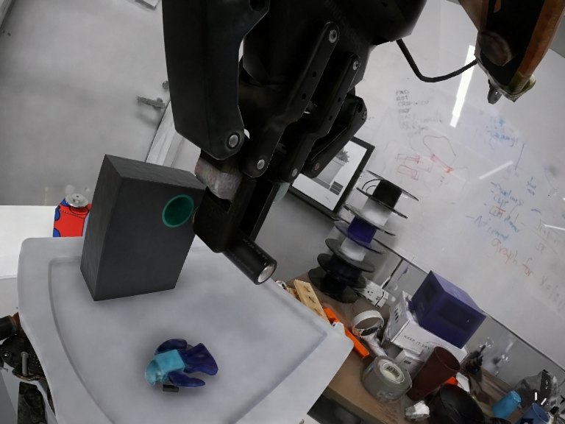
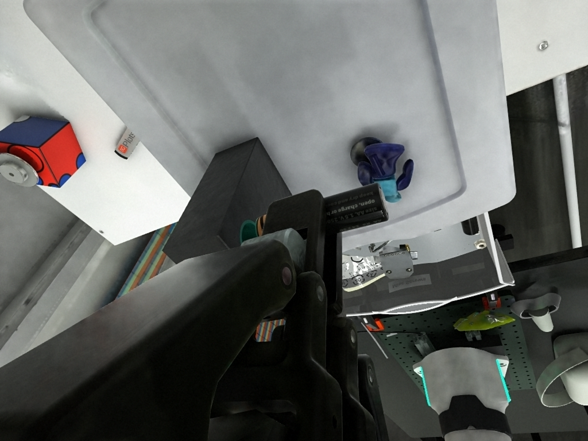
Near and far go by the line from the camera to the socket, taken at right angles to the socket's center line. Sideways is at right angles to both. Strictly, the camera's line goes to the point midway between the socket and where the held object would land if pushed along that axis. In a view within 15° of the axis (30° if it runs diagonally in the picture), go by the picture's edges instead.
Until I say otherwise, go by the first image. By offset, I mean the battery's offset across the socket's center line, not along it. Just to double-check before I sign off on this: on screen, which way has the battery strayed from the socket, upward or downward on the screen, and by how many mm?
Upward, 8 mm
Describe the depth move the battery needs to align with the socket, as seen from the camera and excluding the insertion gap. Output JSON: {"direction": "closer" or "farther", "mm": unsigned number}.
{"direction": "closer", "mm": 4}
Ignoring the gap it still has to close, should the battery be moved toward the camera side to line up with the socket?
Yes
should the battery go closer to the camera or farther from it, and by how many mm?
closer to the camera, 4 mm
